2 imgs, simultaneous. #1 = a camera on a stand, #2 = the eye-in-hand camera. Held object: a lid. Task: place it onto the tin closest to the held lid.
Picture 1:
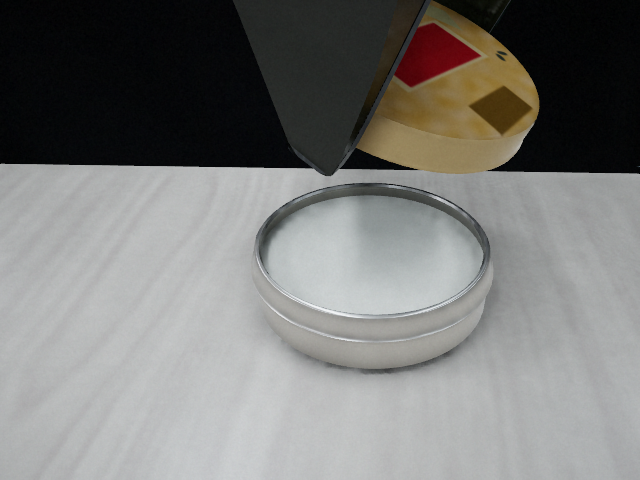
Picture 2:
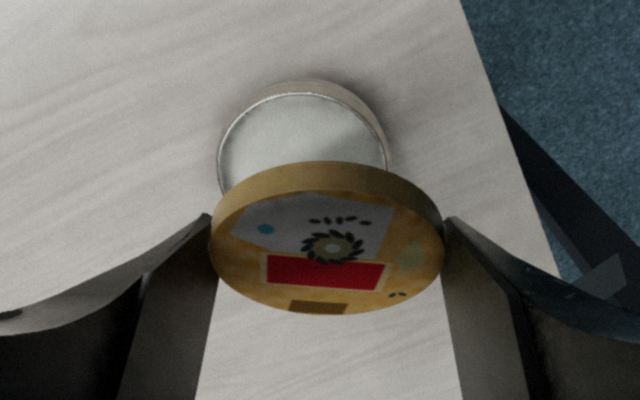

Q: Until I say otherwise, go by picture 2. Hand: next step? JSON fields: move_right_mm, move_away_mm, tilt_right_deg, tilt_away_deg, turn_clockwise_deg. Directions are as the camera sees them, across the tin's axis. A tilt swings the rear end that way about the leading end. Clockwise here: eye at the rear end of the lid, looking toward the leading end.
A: {"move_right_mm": -10.6, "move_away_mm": 0.4, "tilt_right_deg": -3, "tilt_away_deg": -22, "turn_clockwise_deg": 0}
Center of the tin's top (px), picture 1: [370, 238]
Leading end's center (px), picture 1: [395, 79]
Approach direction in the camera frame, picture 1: [0.03, 0.82, 0.57]
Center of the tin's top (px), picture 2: [301, 175]
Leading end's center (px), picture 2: [326, 238]
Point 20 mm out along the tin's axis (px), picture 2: [297, 200]
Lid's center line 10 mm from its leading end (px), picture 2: [326, 267]
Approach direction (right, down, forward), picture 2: [0.04, -0.48, 0.88]
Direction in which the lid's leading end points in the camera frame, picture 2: [0.03, -0.78, 0.63]
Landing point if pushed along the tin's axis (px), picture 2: [329, 177]
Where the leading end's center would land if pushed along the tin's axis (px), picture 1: [389, 221]

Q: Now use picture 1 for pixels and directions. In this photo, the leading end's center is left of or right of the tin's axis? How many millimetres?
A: Right, 5.4 mm

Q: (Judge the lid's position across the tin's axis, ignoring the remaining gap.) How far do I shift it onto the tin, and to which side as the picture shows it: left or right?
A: 5.4 mm to the left
